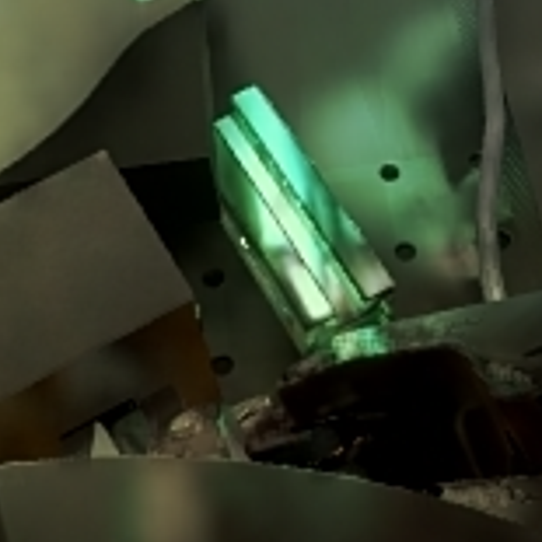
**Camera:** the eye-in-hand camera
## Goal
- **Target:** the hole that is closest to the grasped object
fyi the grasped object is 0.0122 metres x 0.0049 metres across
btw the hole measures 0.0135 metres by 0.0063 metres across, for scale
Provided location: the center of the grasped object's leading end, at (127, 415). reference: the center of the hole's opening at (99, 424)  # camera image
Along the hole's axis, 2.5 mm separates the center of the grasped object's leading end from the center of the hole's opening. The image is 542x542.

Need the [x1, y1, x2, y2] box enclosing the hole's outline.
[61, 399, 135, 448]
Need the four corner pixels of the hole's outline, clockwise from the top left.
(61, 436), (129, 399), (135, 413), (69, 448)
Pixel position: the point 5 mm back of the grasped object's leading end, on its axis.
(140, 440)
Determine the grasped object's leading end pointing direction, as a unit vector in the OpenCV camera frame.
[-0.46, -0.85, 0.24]
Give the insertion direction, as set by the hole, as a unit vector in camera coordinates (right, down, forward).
[-0.44, -0.79, 0.42]
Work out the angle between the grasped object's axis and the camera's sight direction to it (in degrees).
76.6 deg
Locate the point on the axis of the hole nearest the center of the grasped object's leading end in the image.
(105, 436)
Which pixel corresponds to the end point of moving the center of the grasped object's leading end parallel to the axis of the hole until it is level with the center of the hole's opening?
(121, 404)
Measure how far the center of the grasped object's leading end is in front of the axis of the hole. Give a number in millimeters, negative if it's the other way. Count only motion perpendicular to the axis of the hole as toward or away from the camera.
3.1
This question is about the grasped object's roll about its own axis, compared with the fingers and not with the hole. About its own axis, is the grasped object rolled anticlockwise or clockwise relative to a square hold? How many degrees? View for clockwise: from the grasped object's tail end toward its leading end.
Clockwise, 6.9 deg
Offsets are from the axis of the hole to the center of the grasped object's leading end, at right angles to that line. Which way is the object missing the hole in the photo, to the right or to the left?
It's missing it to the right.
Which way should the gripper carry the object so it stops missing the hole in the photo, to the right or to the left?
It should carry it to the left.
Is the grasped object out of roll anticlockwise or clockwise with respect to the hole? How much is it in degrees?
Anticlockwise, 1.3 deg
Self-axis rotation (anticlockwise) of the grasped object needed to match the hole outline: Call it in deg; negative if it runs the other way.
-1.3
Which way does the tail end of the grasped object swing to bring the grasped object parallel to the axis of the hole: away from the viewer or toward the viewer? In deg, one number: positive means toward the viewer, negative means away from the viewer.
11.4
